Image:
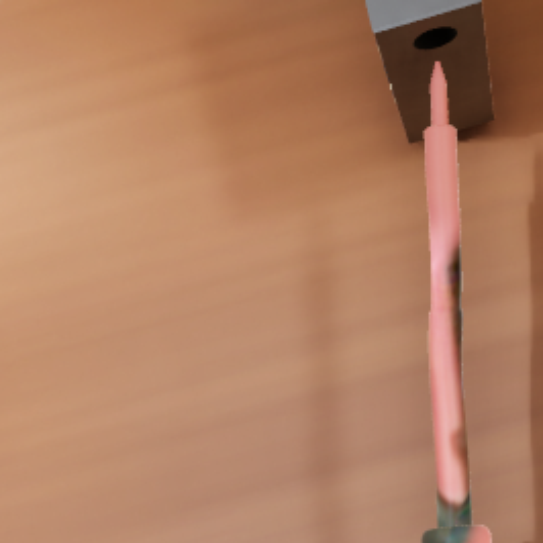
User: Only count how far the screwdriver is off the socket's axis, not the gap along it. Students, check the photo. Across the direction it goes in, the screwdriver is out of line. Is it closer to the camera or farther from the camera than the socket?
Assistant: Farther
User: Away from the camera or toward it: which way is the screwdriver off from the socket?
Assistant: away
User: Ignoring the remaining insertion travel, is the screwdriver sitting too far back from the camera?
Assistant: Yes.
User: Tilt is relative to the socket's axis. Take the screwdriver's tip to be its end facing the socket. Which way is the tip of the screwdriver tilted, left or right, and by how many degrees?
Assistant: Right, 10 degrees
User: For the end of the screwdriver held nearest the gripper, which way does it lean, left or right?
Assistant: left
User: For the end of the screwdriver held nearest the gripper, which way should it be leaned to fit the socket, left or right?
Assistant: right
